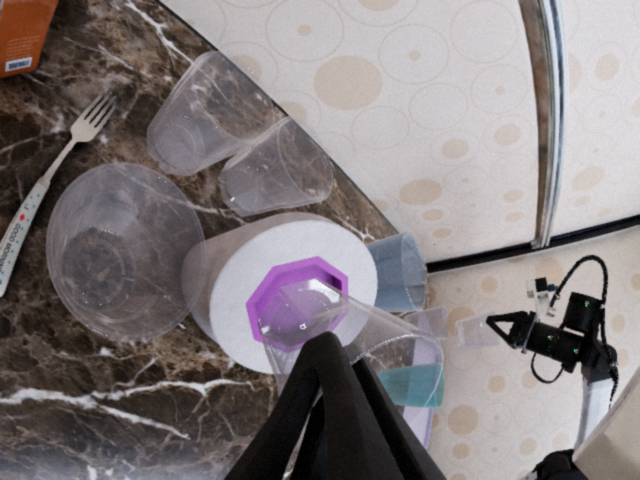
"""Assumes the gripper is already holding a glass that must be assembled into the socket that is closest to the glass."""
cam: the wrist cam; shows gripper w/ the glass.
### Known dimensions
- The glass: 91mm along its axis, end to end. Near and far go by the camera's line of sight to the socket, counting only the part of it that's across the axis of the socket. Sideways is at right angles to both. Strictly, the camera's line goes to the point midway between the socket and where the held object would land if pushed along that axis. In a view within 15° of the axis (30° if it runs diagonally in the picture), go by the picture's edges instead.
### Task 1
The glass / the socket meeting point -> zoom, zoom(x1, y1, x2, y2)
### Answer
zoom(200, 220, 390, 410)
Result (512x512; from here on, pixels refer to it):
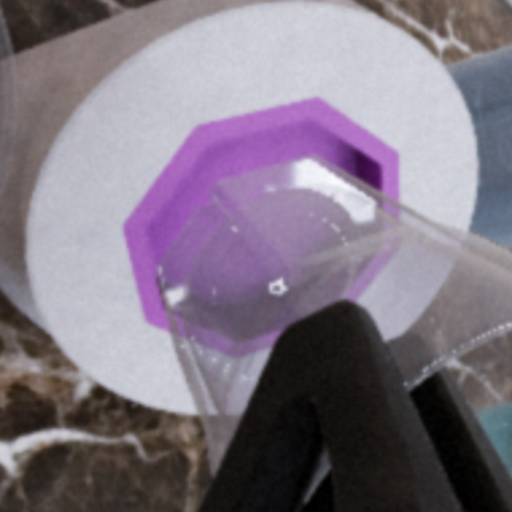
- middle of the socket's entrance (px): [273, 238]
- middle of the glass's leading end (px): [277, 272]
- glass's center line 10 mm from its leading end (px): [293, 291]
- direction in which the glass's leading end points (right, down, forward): [-0.44, -0.24, 0.87]
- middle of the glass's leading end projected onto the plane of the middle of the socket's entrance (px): [262, 247]
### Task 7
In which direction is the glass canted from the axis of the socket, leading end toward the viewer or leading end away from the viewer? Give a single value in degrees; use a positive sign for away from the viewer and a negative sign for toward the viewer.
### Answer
3
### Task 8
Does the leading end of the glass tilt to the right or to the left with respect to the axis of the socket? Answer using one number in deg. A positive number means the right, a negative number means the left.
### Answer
-5
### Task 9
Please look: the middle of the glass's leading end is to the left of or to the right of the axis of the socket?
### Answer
left
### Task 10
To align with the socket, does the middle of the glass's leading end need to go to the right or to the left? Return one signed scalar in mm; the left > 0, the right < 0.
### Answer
-4
